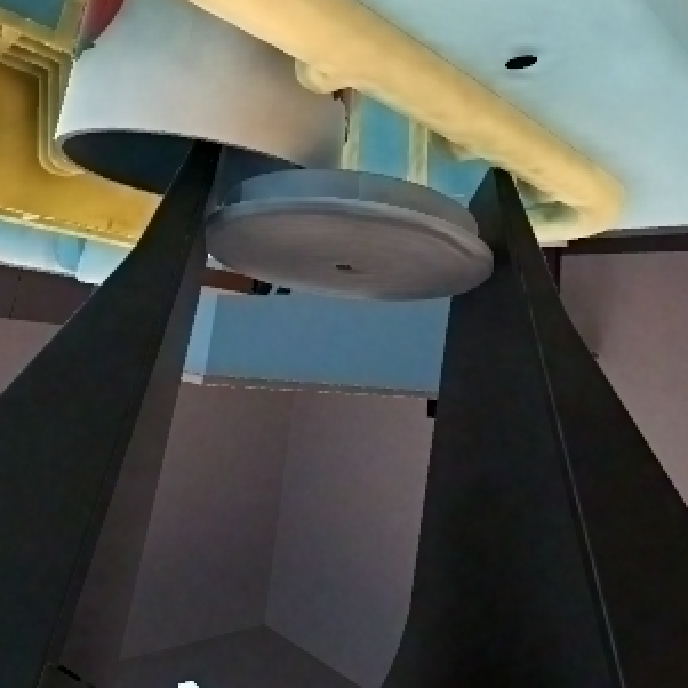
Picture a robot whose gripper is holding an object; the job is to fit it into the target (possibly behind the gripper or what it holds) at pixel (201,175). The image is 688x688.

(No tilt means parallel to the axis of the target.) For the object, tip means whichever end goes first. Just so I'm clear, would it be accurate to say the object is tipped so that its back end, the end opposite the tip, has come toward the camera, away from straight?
Yes
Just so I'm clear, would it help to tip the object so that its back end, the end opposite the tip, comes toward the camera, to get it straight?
No
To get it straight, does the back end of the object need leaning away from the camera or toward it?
Away from the camera
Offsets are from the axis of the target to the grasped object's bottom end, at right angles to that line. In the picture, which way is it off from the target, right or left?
right
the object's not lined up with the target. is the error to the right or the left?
to the right
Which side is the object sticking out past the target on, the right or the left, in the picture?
right
